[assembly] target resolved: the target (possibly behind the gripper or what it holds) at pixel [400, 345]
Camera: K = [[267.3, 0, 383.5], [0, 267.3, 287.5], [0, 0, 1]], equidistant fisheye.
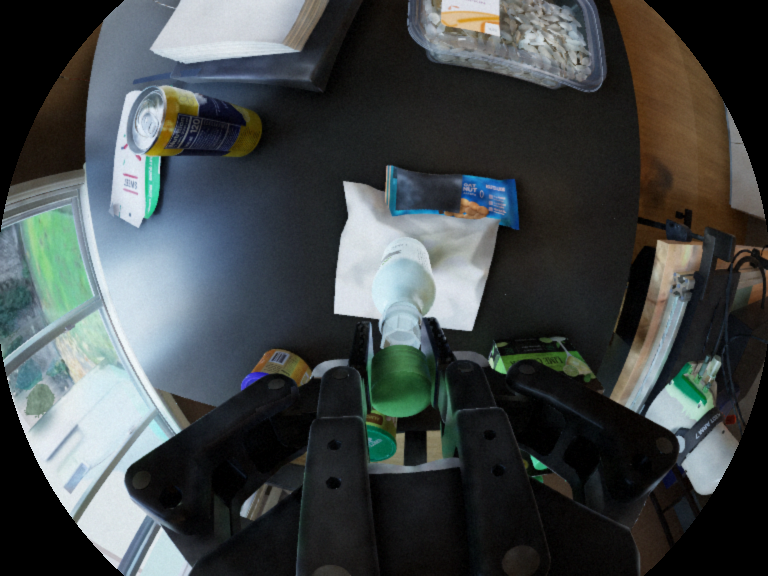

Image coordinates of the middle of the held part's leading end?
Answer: [399, 369]
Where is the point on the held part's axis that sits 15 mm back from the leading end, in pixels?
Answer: [401, 393]
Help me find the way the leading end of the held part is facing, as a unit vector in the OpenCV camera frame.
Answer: [0.00, -0.36, 0.93]
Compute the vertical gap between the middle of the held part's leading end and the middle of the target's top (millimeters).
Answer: 23.8 mm
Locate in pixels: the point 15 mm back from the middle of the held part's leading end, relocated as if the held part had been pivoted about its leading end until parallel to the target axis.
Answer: [397, 393]
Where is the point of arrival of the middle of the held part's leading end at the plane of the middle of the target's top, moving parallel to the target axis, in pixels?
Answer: [401, 338]
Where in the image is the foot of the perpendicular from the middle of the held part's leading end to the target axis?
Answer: [398, 376]
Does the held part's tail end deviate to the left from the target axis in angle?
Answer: No
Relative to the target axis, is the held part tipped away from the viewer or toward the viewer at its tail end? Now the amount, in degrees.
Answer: Toward, 1.4°
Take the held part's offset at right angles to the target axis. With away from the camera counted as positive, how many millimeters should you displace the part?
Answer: 4.0 mm
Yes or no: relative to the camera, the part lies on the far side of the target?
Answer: No
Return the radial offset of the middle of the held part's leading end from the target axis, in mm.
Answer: 4.0 mm
